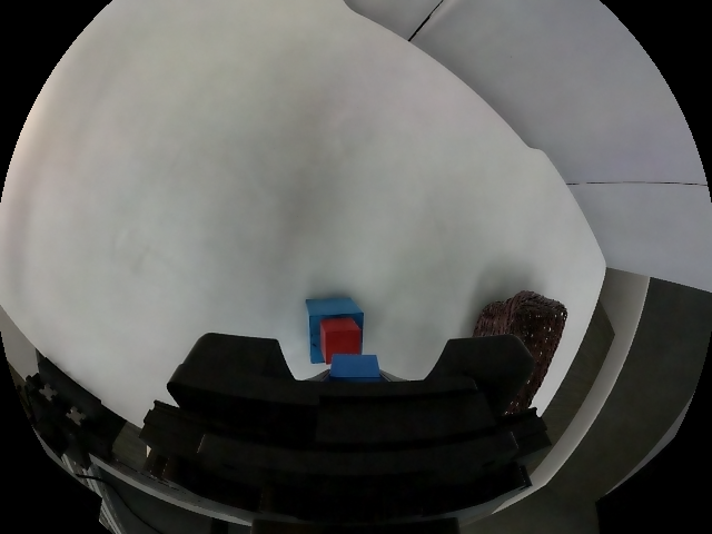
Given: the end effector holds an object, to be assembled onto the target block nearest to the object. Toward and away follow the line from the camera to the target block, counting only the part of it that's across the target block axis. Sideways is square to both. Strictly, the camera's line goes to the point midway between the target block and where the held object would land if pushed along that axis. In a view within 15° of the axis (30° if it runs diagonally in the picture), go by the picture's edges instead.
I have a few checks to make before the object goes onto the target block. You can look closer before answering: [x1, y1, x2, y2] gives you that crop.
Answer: [290, 300, 410, 420]
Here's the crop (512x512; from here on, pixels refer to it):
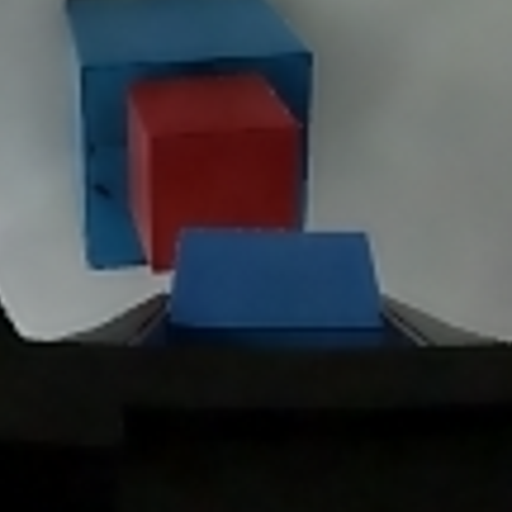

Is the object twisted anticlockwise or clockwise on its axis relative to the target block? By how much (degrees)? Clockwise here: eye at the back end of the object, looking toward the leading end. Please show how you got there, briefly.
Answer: Across its leading end, its midline runs from (179, 303) to (362, 307)
Matched to the target block, that would run from (179, 304) to (362, 306)
So it's rolled about 1° clockwise
Final answer: Clockwise, 1°

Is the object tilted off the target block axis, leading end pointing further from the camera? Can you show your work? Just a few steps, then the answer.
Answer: Leading end at (270, 306)
10 mm back along its center line: (271, 340)
If it were straight, that would be at (287, 340)
The difference has a component of 6.1 px nearer to the camera
At about 5.03 px/mm, that's 6.1 / 5.03 = 1.2 mm
Its back end leans asin(1.2 / 10) = 7° that way, so its leading end points further from the camera
Final answer: Yes

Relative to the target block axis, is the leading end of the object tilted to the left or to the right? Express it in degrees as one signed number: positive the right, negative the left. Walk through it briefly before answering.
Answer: Leading end at (270, 306)
10 mm back along its center line: (271, 340)
If it were straight, that would be at (287, 340)
The difference has a component of 14.4 px to the left
At about 6.55 px/mm, that's 14.4 / 6.55 = 2.2 mm
Its back end leans asin(2.2 / 10) = 13° that way, so its leading end points to the right
Final answer: 13

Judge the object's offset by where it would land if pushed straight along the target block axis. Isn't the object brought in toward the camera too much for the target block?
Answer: No

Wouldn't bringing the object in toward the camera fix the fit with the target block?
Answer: Yes

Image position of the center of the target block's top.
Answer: (225, 202)

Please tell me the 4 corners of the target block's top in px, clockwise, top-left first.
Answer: (148, 135), (302, 123), (296, 261), (151, 276)

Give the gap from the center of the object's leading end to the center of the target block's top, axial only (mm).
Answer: 33.7 mm

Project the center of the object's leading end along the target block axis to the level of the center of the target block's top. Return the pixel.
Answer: (224, 211)

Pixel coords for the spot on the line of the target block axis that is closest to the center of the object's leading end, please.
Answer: (271, 296)
